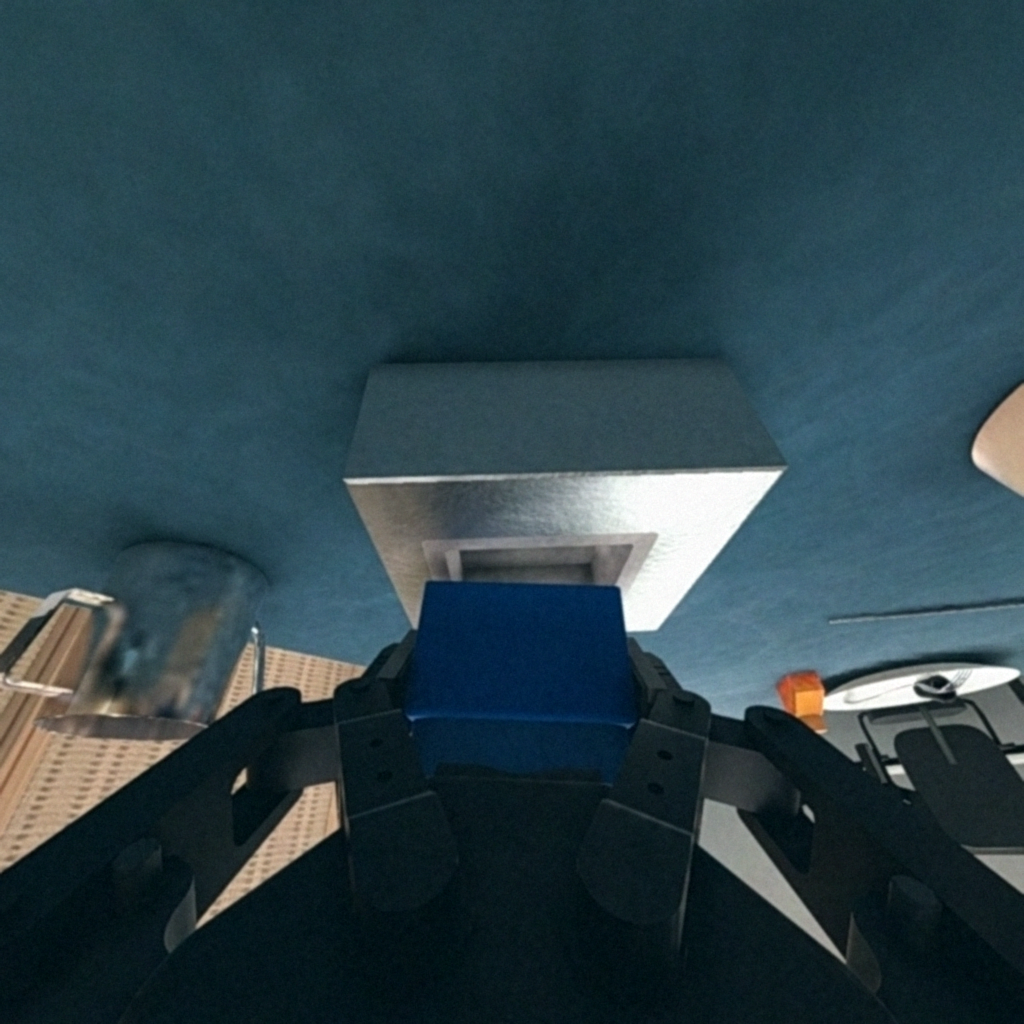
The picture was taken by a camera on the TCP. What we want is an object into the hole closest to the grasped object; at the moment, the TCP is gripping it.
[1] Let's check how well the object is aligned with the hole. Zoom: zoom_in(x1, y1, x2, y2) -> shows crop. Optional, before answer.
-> zoom_in(310, 470, 710, 870)
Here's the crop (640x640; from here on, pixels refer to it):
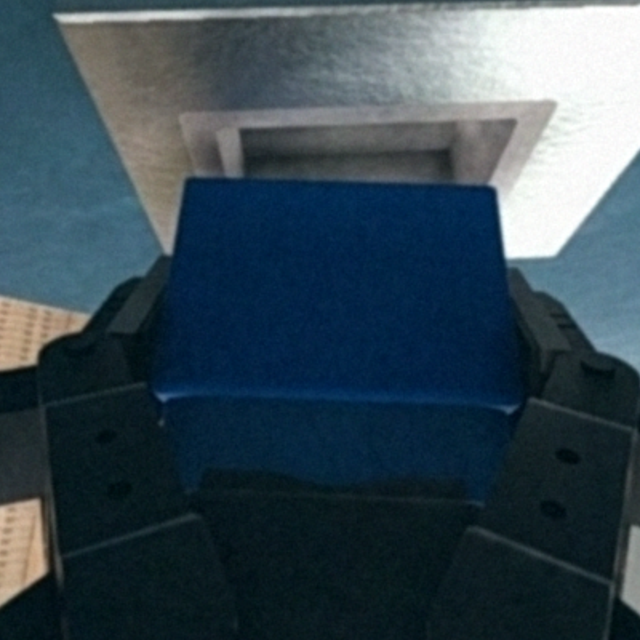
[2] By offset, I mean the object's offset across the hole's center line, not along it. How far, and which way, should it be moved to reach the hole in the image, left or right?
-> 6 mm right
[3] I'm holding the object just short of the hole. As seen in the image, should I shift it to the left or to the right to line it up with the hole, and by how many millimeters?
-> To the right, 6 mm
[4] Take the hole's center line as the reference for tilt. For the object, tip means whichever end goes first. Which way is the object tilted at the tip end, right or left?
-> Right
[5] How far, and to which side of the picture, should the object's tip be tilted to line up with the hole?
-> 4.9° to the left
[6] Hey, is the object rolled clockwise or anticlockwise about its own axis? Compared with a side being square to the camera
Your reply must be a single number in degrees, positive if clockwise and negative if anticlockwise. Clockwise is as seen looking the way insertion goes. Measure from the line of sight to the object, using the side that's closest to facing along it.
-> 0.4
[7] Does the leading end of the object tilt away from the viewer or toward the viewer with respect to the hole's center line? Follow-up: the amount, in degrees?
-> 0.4° toward
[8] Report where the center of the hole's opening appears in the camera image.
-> [360, 191]
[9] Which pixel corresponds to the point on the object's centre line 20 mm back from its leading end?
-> [335, 326]
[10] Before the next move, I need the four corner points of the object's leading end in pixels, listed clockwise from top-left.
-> [182, 175], [498, 184], [450, 285], [222, 278]
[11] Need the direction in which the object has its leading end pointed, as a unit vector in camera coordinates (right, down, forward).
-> [0.03, -0.81, 0.58]
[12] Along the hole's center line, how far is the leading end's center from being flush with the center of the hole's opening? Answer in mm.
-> 12 mm
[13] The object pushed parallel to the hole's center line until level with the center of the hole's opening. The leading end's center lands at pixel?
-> [334, 194]
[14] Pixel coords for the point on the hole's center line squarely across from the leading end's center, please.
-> [364, 236]
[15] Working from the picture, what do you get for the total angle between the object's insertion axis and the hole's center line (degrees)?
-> 4.9
